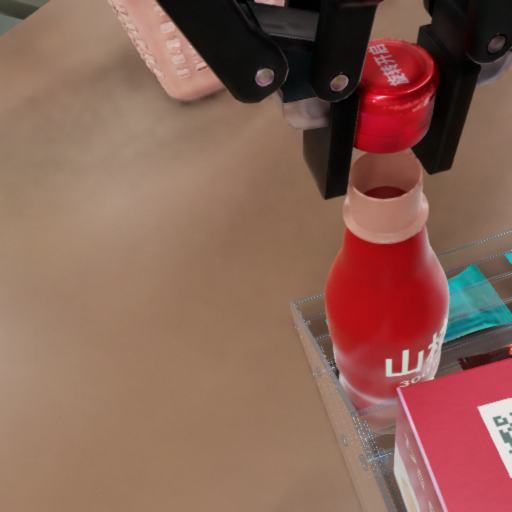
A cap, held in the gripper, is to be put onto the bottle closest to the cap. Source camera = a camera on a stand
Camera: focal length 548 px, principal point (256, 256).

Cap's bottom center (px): (380, 120)
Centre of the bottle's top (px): (384, 172)
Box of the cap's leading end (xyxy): [332, 89, 429, 154]
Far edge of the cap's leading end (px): (380, 89)
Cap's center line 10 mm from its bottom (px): (383, 92)
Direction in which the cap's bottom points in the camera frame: [0.08, 0.57, 0.82]
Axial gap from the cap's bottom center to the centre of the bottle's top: 17.8 mm
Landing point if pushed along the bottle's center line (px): (380, 163)
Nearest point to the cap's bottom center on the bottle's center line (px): (384, 129)
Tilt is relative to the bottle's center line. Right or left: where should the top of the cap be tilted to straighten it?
left
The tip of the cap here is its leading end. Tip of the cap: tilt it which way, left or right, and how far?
6° to the right
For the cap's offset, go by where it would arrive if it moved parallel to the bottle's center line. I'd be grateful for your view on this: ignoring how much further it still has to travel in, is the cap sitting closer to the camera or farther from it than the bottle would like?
farther
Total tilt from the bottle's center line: 6°
